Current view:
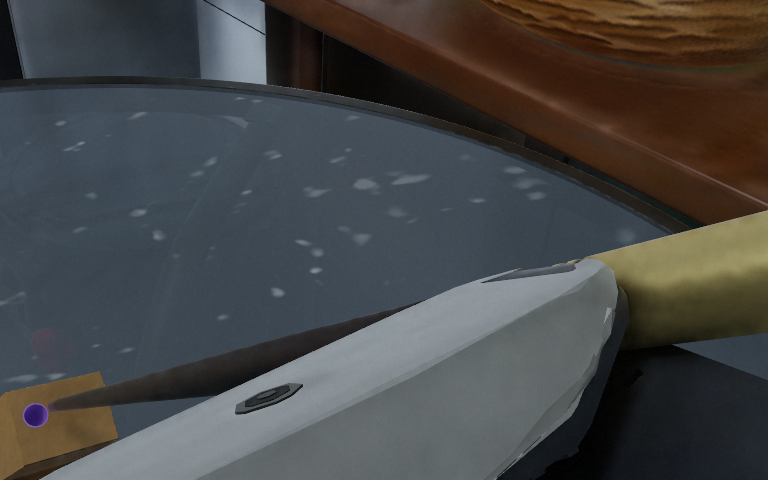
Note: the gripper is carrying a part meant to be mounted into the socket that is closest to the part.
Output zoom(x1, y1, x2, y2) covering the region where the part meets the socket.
zoom(0, 340, 100, 440)
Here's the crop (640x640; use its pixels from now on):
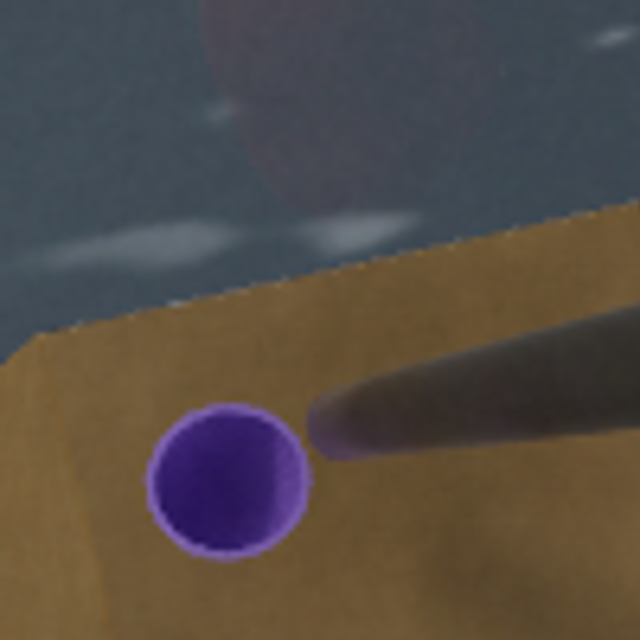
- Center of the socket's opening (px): (229, 481)
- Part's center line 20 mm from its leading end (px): (452, 401)
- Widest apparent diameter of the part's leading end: 83 px
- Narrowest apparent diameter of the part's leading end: 75 px
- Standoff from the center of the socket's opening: 7 mm
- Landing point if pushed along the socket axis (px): (292, 459)
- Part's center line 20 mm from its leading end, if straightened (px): (493, 309)
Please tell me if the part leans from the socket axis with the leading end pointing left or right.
Right
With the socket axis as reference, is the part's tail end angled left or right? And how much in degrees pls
2 degrees left
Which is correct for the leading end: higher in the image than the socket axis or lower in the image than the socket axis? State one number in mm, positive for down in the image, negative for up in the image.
-2
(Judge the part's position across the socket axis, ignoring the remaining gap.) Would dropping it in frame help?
Yes
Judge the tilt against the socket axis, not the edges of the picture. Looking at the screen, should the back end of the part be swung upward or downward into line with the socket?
upward
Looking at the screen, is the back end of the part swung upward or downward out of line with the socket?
downward
